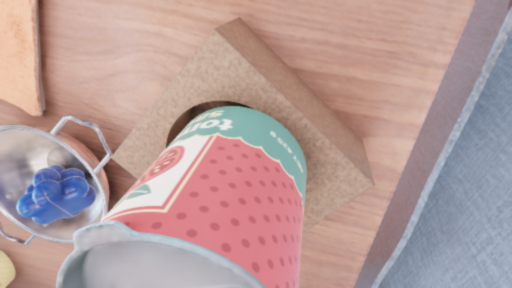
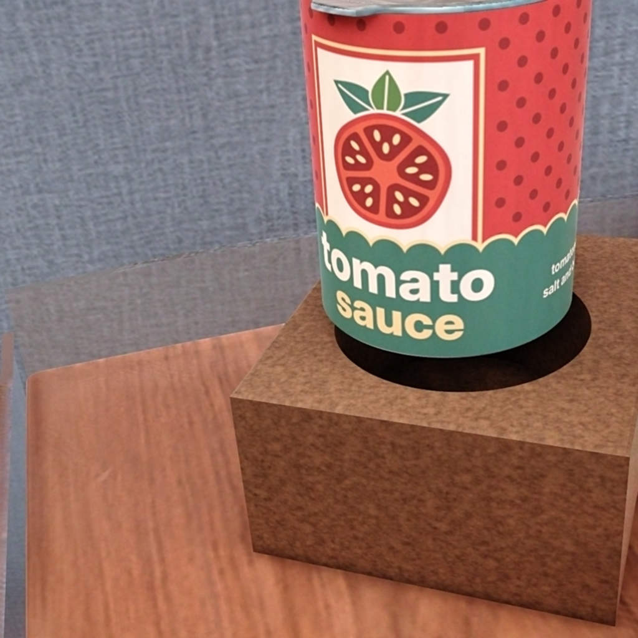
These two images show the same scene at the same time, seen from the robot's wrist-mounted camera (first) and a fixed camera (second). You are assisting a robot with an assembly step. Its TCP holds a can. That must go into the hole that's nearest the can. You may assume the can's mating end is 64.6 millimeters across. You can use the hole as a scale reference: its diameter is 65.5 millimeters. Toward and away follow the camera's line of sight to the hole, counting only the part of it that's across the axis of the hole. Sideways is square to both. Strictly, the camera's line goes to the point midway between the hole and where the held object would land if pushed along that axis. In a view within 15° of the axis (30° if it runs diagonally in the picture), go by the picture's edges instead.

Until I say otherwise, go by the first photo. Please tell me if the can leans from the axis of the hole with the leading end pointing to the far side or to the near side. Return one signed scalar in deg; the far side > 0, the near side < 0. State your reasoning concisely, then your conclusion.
If it were straight, the can would be seen about 34° from end-on
It's seen about 35° from end-on
Its rear end leans 35 - 34 = 1° to the far side, so its leading end points to the near side
So: -1
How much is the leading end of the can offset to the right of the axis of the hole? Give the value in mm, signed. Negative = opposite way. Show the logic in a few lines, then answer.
Leading end at (239, 167), hole at (227, 162)
Gap along the axis ≈ 4.6 mm
Pushed straight in, it lands at (241, 163)
Its miss has a component of 12.8 px right
Scale that way ≈ 2.0 px/mm
Offset = 12.8 / 2.0 = 6.4 mm
So: 6.4
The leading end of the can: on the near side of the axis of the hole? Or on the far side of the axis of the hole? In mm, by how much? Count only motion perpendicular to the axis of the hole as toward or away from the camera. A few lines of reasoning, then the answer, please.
The first photo: leading end at (239, 167), hole at (227, 162)
The second photo: leading end at (444, 293), hole at (460, 319)
Let g be the gap along the axis, d the offset away from the first photo's camera, and s the offset to the right in the first photo
s ≈ 6.4 mm
In the first photo it looks -0.3 mm out along the axis: 0.56 g + 0.83 d - 0.03 s = -0.3
In the second photo it looks 7.1 mm out along the axis: 0.86 g + 0.05 d + 0.51 s = 7.1
Solving: g = 4.7 mm, d = -3.3 mm
So: Near side, 3.3 mm
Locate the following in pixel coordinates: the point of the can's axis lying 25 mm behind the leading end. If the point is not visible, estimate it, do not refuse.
(226, 199)
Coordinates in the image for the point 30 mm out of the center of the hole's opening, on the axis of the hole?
(210, 198)
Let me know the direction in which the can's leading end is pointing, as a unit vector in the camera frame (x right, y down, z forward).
[0.18, -0.46, 0.87]
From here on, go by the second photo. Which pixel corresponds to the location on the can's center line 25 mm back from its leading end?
(444, 205)
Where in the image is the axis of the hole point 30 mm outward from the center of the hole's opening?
(458, 213)
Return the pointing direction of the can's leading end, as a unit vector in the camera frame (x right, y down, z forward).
[0.07, 0.86, 0.50]
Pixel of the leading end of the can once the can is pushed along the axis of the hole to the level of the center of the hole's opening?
(445, 308)
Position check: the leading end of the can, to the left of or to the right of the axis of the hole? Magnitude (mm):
Left, 3.8 mm
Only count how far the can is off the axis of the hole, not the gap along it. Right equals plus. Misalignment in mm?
-3.8 mm
